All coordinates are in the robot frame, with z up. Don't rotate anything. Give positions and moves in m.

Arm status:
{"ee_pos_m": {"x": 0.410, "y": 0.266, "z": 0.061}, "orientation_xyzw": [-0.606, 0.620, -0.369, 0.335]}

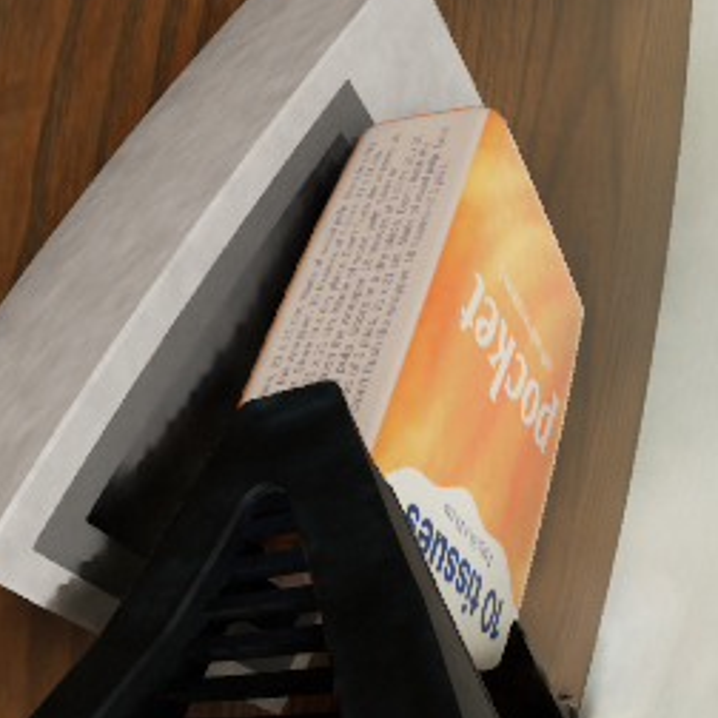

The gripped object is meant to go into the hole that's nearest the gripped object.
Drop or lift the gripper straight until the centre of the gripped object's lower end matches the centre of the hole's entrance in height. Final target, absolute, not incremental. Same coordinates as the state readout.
{"x": 0.410, "y": 0.266, "z": 0.051}

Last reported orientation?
[-0.606, 0.620, -0.369, 0.335]
